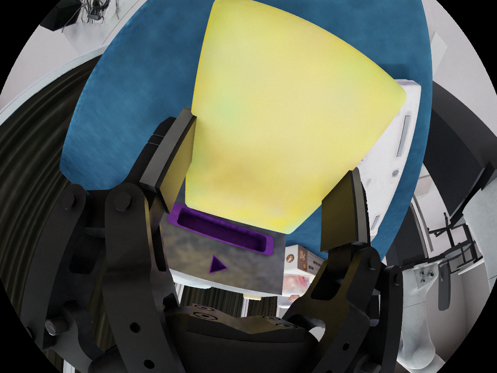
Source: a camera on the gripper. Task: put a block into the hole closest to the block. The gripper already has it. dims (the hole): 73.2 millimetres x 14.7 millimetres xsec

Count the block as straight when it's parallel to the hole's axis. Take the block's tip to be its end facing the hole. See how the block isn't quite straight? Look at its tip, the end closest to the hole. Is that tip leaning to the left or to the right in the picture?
Right
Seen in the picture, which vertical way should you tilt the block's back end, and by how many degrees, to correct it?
Down, 5°
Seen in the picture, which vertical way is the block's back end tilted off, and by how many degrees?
Up, 5°
